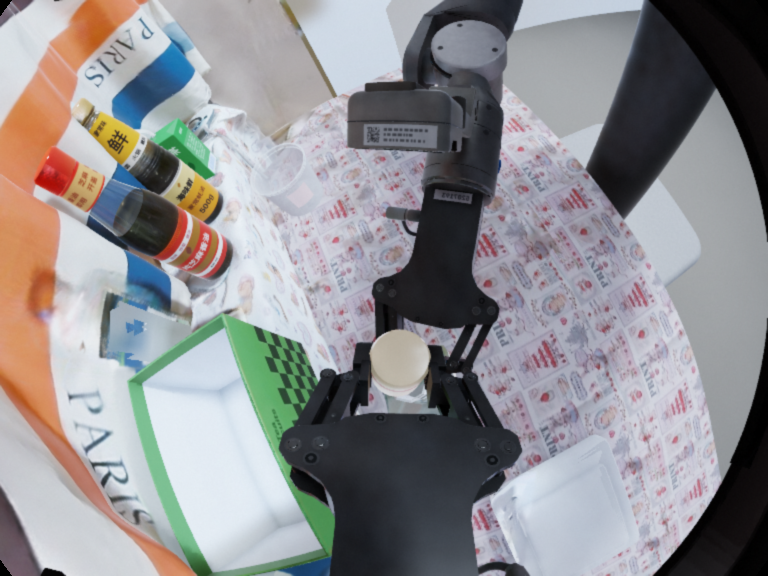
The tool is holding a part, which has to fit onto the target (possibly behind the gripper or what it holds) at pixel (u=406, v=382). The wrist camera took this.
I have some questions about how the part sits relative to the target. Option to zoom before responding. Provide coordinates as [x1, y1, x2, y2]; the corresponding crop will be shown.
[350, 310, 470, 430]
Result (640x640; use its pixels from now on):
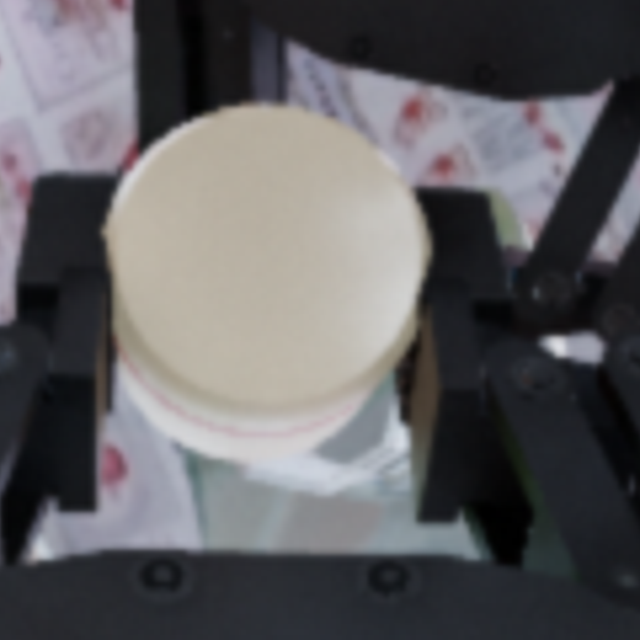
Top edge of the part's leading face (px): (247, 193)
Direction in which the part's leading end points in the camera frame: [-0.02, 0.45, 0.89]
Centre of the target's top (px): (303, 387)
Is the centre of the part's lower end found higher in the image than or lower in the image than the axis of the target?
Higher
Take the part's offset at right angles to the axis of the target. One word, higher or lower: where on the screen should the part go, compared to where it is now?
lower
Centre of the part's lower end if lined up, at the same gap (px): (294, 387)
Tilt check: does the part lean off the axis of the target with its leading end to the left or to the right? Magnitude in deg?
Left, 15°
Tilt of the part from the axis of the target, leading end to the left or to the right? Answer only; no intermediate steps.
Left
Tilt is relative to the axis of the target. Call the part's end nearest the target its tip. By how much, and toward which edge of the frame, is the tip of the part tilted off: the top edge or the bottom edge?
11° toward the bottom edge
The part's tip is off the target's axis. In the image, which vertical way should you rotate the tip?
Up
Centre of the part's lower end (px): (249, 325)
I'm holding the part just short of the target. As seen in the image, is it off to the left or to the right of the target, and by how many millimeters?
To the left, 4.9 mm
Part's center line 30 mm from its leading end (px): (268, 256)
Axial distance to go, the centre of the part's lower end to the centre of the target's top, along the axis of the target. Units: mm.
Unclear when looking along the axis: probably 0 to 9 mm. A side view would settle it.
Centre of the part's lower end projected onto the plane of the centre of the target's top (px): (260, 327)
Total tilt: 19°
